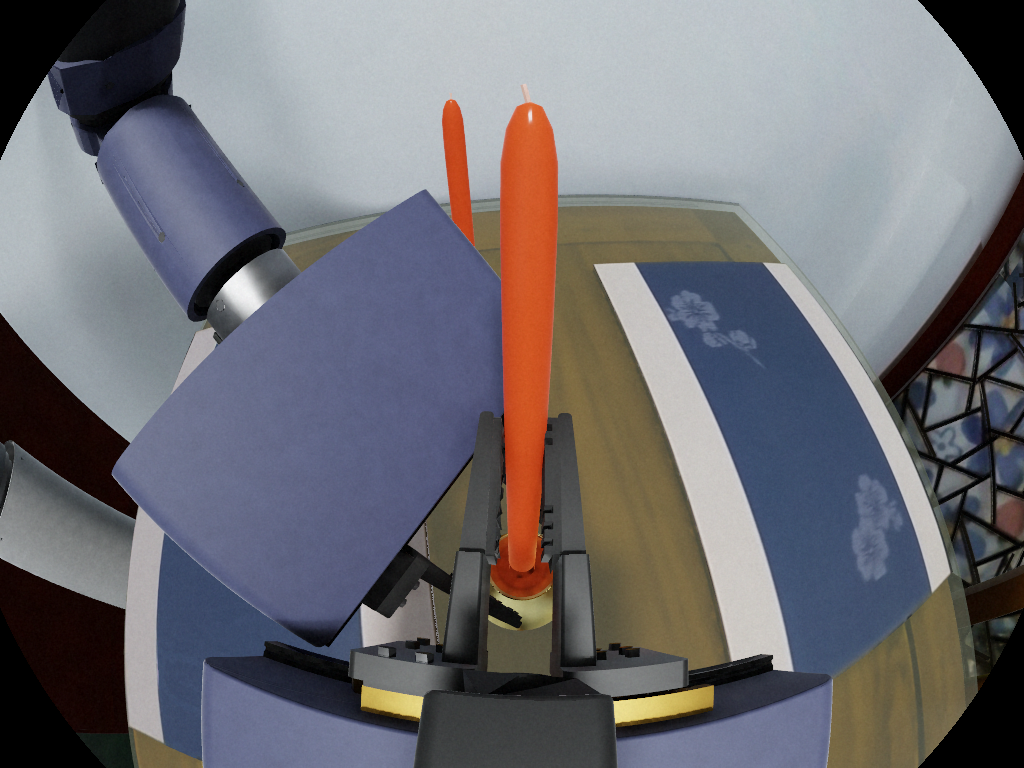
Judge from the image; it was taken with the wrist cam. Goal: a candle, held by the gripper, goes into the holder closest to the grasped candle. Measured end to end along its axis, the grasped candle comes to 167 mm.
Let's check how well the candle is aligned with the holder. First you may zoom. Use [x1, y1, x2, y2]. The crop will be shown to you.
[460, 520, 580, 640]
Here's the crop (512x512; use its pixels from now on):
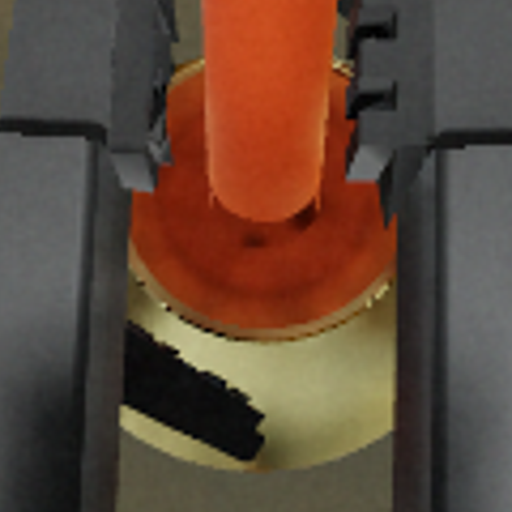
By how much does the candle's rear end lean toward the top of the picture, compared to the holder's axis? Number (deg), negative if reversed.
+14
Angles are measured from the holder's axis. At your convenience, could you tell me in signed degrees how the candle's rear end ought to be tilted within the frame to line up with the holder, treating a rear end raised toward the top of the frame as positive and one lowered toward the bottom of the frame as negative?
-14°
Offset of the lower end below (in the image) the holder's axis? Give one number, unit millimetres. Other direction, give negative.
0
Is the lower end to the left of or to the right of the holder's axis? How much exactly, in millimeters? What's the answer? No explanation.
0 mm
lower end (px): (264, 174)
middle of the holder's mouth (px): (265, 190)
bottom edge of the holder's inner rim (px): (266, 323)
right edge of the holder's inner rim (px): (404, 187)
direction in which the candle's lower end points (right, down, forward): [0.01, 0.76, 0.65]
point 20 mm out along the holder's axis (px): (268, 160)
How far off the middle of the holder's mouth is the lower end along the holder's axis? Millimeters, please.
Hard to tell when looking along the axis: roughly 6 to 26 mm. A look from the side would settle it.
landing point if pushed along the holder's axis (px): (263, 194)
